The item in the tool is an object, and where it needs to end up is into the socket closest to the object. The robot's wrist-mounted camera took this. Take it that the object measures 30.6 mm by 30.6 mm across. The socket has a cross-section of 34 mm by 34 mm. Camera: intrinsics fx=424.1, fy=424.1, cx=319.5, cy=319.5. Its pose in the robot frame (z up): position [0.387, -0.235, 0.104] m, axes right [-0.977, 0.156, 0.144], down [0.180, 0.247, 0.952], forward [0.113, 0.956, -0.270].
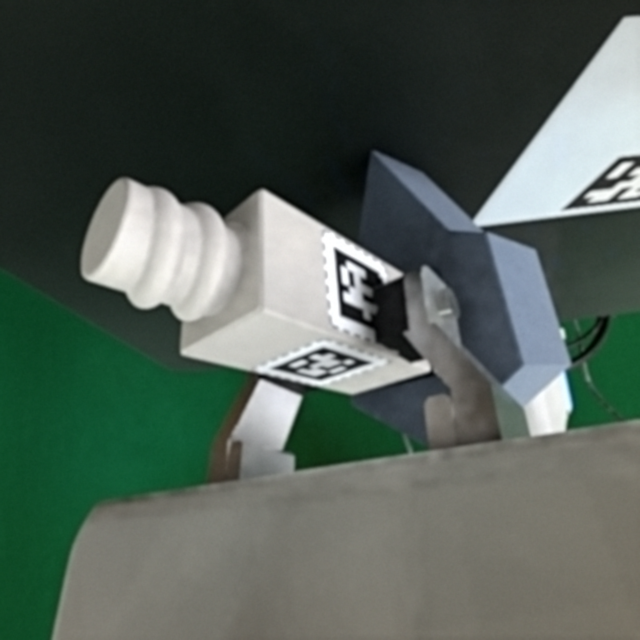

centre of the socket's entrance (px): [409, 330]
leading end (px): [383, 338]
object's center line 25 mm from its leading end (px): [331, 318]
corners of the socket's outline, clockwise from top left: [365, 300], [439, 264], [464, 368], [382, 389]
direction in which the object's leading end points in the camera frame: [0.69, 0.26, 0.67]
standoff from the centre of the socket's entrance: 1.20 cm
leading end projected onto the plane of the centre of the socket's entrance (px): [406, 339]
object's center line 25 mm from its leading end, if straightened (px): [323, 335]
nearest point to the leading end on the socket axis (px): [385, 328]
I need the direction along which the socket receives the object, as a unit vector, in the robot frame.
[-0.67, 0.74, 0.00]
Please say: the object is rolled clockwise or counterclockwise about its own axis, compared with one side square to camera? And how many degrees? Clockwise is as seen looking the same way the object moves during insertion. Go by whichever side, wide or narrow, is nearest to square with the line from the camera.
36° counterclockwise
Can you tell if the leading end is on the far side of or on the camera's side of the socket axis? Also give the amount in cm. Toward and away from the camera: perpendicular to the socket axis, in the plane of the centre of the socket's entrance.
0.08 cm to the far side
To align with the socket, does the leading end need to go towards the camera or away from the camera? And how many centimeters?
0.08 cm towards
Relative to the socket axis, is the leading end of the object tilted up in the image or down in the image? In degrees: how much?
12° down
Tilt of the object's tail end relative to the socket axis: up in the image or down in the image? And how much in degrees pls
12° up
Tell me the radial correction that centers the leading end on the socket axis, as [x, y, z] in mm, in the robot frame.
[-1.3, -1.2, -2.8]
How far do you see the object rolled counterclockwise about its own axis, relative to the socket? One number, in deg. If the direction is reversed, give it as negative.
3
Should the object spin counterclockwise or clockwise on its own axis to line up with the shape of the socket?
clockwise
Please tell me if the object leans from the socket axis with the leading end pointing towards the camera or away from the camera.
away
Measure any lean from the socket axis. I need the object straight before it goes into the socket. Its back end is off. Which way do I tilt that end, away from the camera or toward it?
Away from the camera.
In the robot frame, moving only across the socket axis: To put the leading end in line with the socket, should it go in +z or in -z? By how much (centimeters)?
0.28 cm -z
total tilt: 13°
